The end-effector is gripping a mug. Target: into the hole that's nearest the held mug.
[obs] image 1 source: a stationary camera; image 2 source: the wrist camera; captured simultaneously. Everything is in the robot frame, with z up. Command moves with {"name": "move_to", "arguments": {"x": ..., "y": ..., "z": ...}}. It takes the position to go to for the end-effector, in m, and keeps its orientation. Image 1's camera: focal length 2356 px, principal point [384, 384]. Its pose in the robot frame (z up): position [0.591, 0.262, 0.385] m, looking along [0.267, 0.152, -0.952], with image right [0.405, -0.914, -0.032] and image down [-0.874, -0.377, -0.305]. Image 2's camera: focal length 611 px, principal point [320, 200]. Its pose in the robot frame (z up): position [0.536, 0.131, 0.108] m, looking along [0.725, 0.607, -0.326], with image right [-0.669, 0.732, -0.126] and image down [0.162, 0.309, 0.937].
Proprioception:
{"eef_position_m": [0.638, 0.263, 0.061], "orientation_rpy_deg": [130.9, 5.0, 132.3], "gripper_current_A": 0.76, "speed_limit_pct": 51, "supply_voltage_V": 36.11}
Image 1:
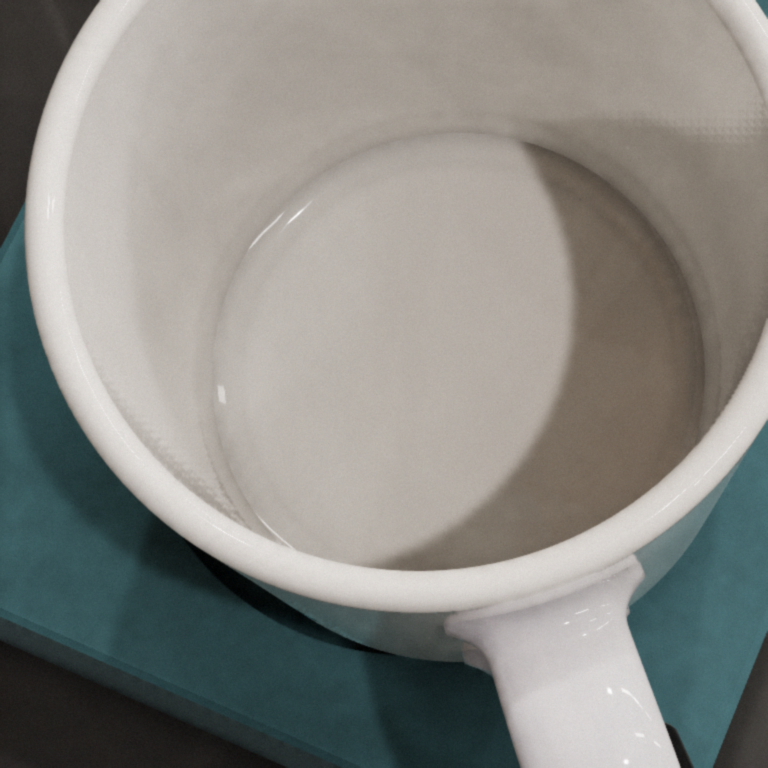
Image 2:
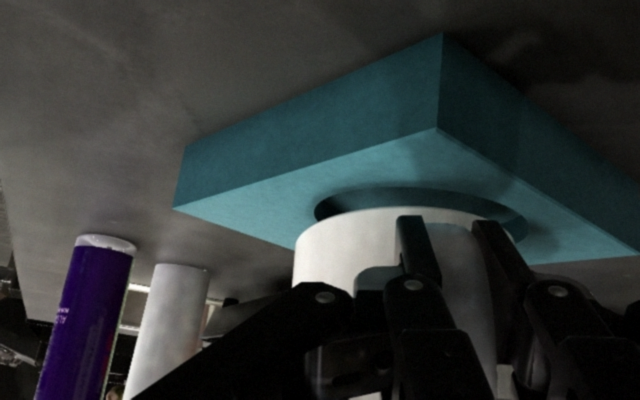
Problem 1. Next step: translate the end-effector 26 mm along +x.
{"name": "move_to", "arguments": {"x": 0.664, "y": 0.263, "z": 0.061}}
